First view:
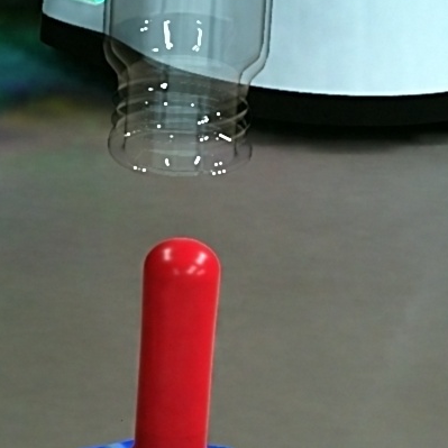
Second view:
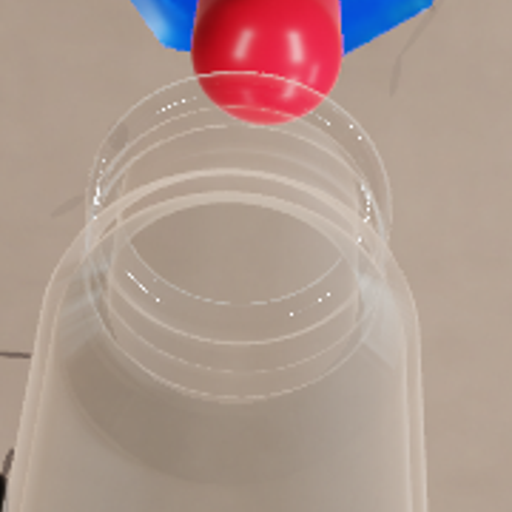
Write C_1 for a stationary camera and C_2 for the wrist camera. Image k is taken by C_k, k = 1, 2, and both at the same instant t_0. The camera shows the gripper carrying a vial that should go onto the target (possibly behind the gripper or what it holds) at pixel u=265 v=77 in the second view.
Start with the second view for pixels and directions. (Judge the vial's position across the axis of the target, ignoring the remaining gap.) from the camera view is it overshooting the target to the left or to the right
to the left
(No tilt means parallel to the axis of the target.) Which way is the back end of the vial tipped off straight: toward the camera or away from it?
The back end is tipped away from the camera.
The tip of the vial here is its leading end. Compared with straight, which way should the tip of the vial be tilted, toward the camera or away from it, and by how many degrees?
Away from the camera, 3°
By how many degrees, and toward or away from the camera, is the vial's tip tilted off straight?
3 degrees, toward the camera.
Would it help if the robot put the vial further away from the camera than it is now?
No
